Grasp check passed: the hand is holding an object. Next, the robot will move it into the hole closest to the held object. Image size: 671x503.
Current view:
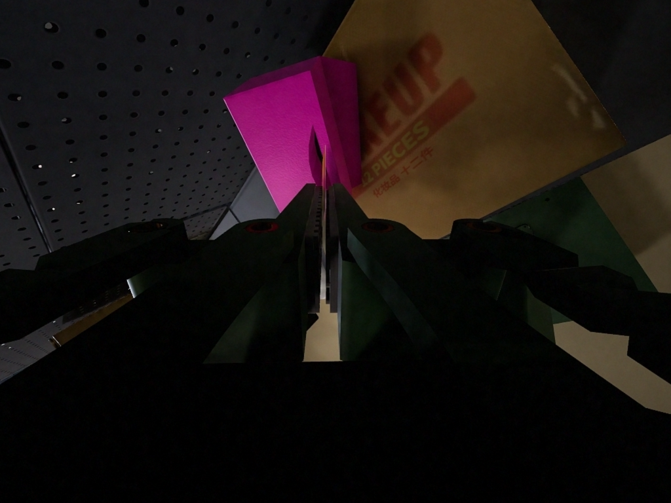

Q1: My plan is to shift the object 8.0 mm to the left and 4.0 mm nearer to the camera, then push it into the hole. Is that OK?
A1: No. Swing the object's tail end 5° to the left and 5° nearer to the camera, pivoting on its leading end. Then make that move, and push it straight in.
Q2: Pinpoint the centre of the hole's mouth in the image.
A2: [319, 174]
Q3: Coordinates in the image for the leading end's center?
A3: [331, 186]
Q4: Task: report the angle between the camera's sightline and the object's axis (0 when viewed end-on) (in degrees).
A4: 35°
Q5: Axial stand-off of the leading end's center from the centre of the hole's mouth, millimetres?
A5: 4.9 mm
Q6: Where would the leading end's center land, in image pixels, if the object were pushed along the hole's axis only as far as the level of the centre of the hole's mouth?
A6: [332, 182]
